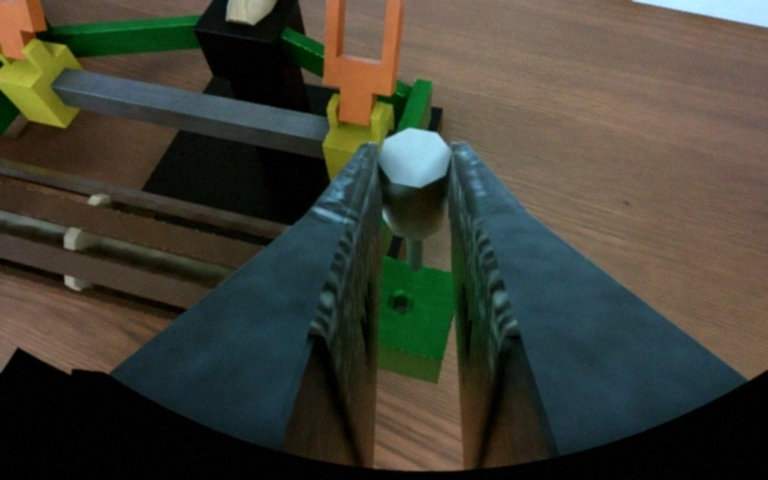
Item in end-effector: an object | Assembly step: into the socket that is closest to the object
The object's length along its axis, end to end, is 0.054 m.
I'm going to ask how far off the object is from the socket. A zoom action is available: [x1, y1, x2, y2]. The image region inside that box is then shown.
[350, 200, 480, 330]
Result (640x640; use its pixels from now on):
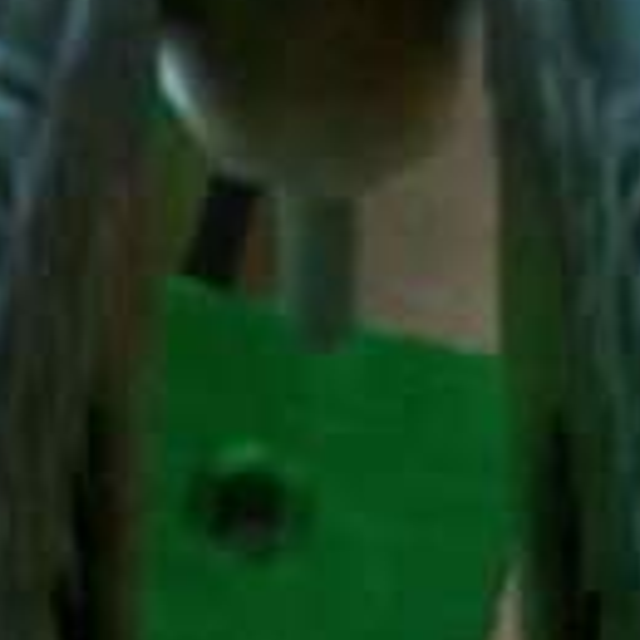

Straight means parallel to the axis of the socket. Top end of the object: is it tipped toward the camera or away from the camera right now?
toward

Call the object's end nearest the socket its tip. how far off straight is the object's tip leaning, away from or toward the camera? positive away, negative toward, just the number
+2°

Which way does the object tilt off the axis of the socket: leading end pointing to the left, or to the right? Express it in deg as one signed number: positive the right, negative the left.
1

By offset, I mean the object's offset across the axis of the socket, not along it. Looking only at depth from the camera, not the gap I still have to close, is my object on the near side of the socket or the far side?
It's on the far side.
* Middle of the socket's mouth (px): (249, 504)
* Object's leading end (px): (322, 344)
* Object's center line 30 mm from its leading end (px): (320, 87)
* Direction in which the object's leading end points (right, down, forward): [0.06, 0.47, 0.88]
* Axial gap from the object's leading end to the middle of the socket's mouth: 8.9 mm
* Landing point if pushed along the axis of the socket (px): (321, 407)
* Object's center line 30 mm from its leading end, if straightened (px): (328, 72)
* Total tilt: 2 degrees
